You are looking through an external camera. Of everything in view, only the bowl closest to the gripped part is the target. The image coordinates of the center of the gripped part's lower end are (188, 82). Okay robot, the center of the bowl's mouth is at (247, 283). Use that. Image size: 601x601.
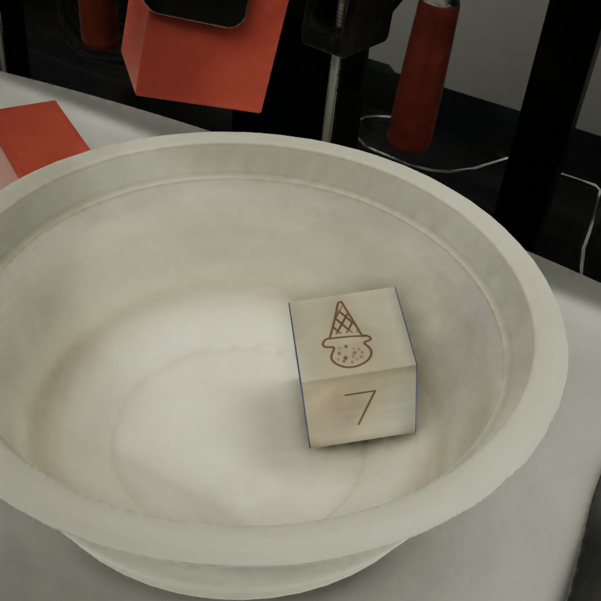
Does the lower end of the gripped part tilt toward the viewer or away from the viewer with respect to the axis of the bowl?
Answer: Toward

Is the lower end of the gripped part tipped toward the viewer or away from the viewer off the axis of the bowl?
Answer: Toward

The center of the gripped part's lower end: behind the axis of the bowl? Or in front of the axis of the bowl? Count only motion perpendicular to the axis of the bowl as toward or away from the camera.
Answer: Behind

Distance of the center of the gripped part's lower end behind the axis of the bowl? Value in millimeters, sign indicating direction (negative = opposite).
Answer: +30

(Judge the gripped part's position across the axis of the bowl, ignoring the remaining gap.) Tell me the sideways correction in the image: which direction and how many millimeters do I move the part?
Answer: Right, 15 mm

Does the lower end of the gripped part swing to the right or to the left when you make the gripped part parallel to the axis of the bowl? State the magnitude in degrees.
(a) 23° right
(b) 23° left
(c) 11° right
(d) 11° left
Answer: c

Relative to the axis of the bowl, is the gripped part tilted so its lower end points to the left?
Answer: Yes

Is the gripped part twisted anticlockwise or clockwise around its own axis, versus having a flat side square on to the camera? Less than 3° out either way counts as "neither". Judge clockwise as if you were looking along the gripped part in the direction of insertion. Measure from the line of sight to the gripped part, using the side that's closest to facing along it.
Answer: Anticlockwise

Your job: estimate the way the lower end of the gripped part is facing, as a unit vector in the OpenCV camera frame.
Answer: [-0.26, 0.82, 0.50]

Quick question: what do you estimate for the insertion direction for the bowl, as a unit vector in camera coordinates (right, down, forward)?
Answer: [-0.08, 0.78, 0.63]

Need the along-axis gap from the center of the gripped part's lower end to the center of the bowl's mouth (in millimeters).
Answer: 38

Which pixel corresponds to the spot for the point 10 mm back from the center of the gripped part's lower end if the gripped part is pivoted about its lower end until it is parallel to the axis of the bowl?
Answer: (188, 42)

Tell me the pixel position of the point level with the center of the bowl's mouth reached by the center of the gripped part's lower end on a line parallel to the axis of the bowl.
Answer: (189, 213)
